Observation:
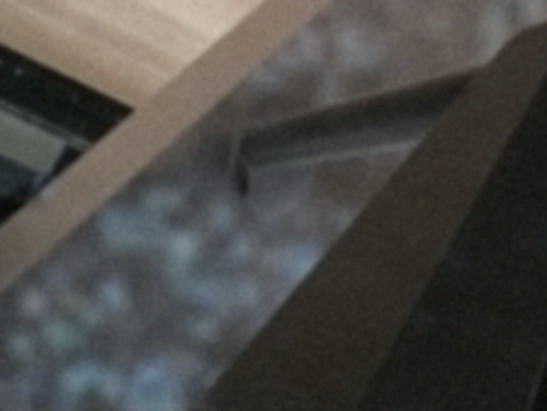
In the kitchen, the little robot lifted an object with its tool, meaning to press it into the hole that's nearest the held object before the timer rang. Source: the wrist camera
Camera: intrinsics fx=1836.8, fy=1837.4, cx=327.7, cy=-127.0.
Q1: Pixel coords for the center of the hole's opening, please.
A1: [273, 167]
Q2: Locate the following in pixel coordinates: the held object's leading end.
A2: [252, 148]
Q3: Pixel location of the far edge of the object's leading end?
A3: [271, 144]
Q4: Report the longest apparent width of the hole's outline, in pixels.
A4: 93
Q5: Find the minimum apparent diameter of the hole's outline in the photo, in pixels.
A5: 85
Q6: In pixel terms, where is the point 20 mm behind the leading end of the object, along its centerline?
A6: [323, 133]
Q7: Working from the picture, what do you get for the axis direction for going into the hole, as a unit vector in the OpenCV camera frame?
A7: [-0.39, 0.21, 0.90]
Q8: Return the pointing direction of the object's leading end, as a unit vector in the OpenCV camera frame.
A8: [-0.39, 0.21, 0.90]
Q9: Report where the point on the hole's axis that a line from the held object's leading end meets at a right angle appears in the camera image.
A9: [276, 167]
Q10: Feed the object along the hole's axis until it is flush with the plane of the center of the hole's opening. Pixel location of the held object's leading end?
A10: [249, 149]
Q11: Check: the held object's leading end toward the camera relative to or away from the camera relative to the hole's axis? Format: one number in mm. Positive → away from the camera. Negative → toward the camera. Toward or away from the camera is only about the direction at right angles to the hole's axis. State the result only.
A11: -2
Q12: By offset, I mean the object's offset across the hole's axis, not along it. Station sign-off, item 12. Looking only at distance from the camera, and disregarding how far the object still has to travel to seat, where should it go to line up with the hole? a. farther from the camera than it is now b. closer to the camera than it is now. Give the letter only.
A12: a
